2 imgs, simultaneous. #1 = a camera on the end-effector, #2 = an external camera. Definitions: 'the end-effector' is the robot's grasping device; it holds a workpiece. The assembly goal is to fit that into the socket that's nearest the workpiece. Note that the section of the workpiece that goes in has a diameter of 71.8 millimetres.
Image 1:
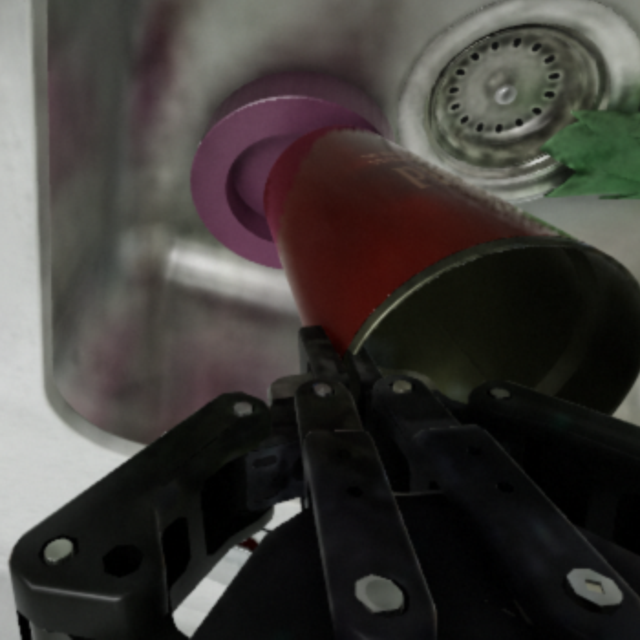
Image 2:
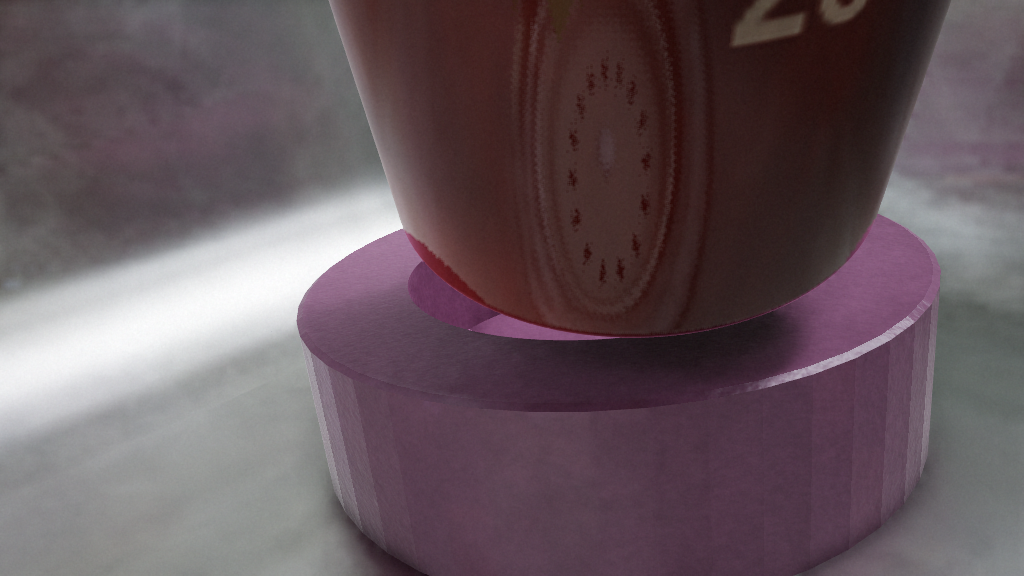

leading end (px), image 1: [331, 192]
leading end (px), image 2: [629, 178]
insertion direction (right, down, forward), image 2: [0.11, 0.93, 0.35]
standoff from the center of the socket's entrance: 21 mm

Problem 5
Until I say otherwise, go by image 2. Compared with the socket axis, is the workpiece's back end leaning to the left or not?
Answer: no
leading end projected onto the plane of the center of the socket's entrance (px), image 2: [637, 307]
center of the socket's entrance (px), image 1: [291, 193]
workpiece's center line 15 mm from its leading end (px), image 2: [629, 89]
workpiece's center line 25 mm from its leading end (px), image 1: [348, 212]

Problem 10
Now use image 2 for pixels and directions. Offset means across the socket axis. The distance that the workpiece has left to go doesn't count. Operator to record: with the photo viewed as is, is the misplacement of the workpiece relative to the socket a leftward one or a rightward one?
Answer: Rightward

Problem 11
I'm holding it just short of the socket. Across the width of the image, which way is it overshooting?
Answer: To the right.
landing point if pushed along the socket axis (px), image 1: [332, 169]
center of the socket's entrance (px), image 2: [601, 257]

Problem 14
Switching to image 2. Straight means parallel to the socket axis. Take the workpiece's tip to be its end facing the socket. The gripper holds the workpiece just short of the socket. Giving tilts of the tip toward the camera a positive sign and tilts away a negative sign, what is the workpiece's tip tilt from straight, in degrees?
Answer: -22°

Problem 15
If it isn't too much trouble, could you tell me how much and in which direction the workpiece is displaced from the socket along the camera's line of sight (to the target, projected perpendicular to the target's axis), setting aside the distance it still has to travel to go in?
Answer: 26 mm toward the camera
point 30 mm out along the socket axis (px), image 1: [287, 227]
